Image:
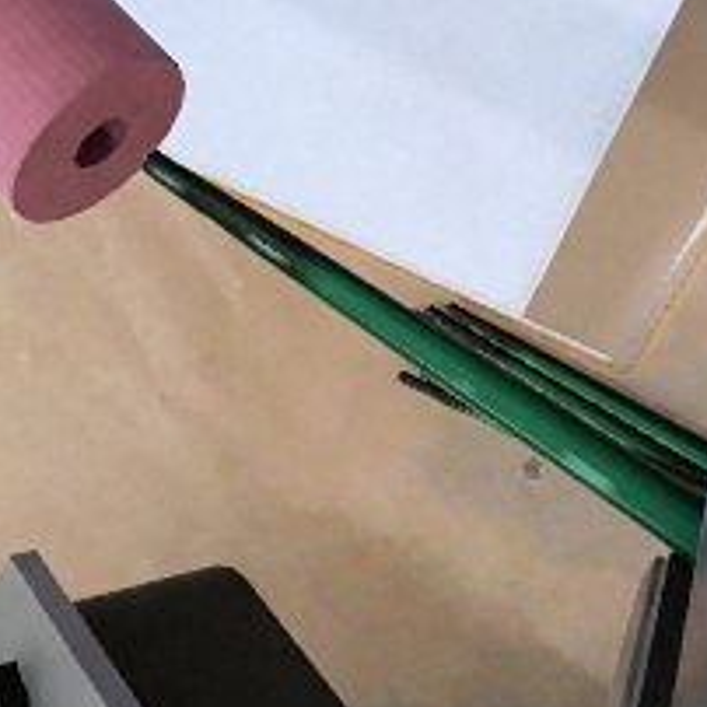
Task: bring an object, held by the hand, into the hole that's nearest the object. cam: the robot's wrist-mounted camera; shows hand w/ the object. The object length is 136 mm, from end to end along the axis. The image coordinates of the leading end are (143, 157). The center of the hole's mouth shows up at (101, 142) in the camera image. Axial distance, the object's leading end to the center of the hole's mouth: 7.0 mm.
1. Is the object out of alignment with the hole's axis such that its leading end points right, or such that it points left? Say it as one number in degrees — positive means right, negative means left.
-12
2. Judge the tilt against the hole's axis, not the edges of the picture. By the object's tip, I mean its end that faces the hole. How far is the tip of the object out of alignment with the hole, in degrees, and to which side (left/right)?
12 degrees, left
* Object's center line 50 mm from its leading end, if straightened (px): (418, 451)
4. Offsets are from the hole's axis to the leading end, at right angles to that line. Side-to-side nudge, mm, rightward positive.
-2.7 mm
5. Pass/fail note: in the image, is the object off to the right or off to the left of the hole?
Off to the right
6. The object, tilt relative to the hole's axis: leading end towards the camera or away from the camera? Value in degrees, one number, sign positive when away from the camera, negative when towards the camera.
-6
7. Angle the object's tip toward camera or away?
away
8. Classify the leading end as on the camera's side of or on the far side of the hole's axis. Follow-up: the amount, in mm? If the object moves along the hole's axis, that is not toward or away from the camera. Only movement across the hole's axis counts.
Camera's side, 2.9 mm
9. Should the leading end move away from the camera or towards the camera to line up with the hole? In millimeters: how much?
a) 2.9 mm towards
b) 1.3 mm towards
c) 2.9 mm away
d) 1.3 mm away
c
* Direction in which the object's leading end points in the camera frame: [-0.82, -0.49, 0.30]
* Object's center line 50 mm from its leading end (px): (479, 383)
